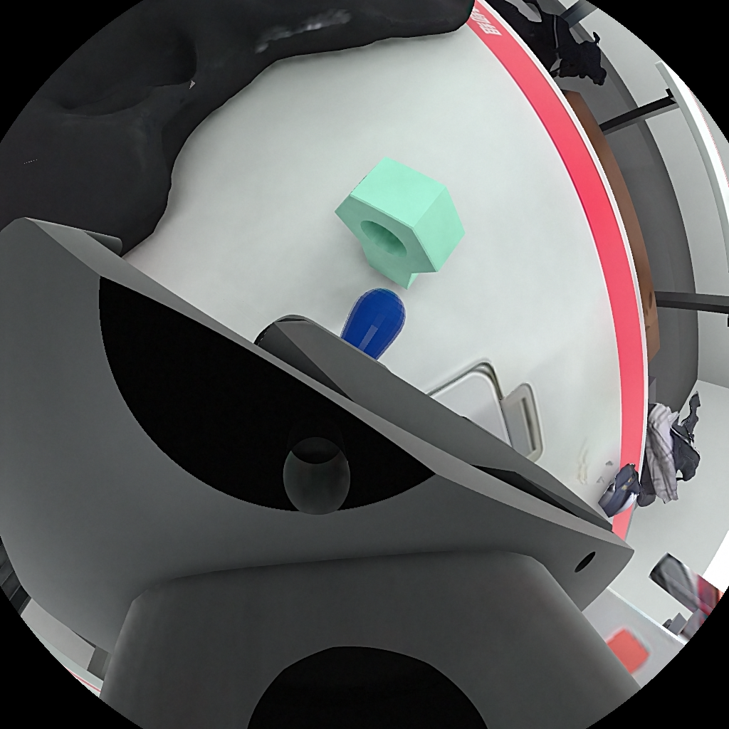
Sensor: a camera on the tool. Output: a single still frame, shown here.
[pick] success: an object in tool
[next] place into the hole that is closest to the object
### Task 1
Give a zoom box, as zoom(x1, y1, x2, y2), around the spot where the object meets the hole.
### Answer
zoom(310, 200, 510, 400)
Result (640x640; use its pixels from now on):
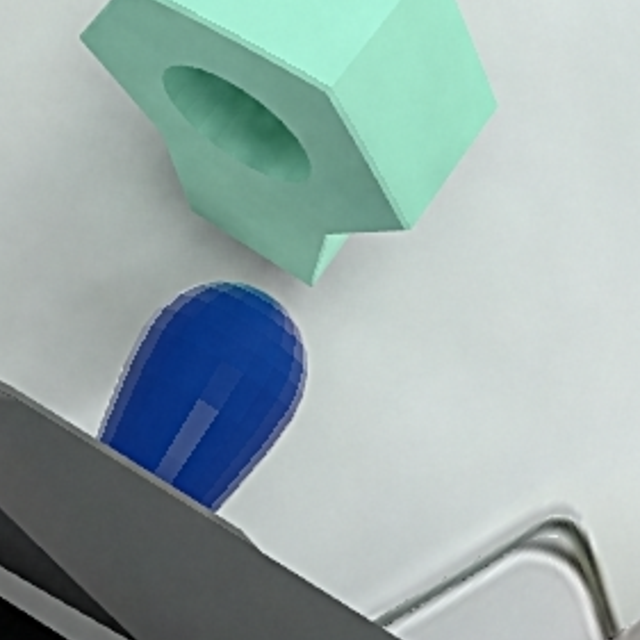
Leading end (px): (264, 295)
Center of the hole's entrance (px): (235, 125)
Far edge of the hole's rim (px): (223, 150)
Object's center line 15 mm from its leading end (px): (202, 398)
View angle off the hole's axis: 69.9°
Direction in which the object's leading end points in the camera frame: [0.51, -0.86, -0.03]
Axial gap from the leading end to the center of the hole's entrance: 15 mm
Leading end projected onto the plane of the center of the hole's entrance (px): (334, 200)

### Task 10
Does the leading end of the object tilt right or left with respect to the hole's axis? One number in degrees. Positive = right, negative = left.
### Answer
-4.6

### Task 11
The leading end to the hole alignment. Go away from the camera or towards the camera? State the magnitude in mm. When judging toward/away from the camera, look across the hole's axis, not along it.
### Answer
1 mm towards
